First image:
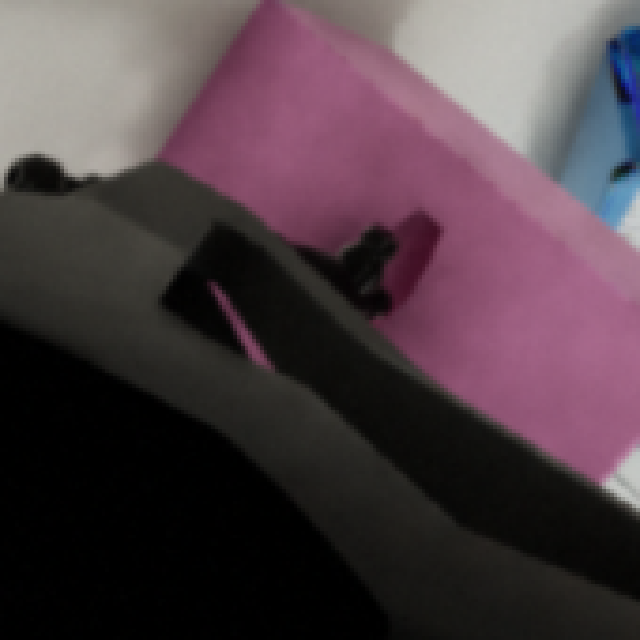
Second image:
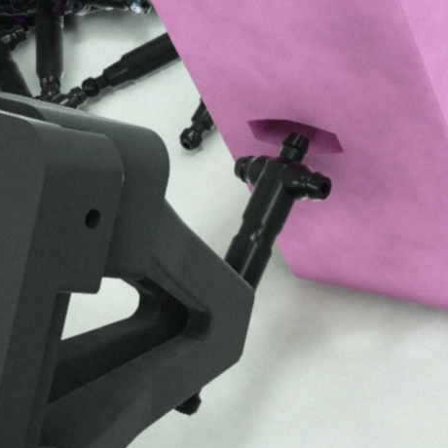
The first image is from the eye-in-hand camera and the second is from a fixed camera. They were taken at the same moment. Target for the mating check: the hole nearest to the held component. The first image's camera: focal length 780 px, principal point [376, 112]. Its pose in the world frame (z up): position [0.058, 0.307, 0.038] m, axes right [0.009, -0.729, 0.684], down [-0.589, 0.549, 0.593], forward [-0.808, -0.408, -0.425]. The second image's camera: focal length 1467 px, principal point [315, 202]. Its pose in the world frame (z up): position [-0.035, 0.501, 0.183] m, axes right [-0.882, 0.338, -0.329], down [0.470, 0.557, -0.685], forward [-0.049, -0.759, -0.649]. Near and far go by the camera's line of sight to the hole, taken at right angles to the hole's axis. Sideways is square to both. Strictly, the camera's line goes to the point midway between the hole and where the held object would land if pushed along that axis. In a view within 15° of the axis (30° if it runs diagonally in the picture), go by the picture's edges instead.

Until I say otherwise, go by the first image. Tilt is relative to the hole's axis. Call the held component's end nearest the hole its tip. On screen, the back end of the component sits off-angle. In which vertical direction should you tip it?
Down
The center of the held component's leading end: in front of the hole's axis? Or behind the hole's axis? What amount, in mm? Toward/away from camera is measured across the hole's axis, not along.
Behind, 1 mm
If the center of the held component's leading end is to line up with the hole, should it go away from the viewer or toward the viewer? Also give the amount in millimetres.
Toward, 1 mm
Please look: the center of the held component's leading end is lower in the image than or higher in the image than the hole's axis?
Lower
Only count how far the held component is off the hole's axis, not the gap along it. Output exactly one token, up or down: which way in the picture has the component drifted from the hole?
down
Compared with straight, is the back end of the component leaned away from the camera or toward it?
Away from the camera
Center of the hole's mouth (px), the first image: [388, 274]
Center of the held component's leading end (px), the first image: [380, 303]
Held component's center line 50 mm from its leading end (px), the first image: [84, 201]
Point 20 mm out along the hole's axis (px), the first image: [321, 283]
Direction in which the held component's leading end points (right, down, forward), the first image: [0.62, 0.38, 0.68]
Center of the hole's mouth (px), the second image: [294, 136]
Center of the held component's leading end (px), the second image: [299, 137]
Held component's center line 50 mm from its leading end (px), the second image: [197, 373]
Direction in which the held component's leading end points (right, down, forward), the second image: [0.38, -0.90, 0.20]
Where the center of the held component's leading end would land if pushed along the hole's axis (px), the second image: [304, 129]
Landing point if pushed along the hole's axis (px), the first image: [386, 302]
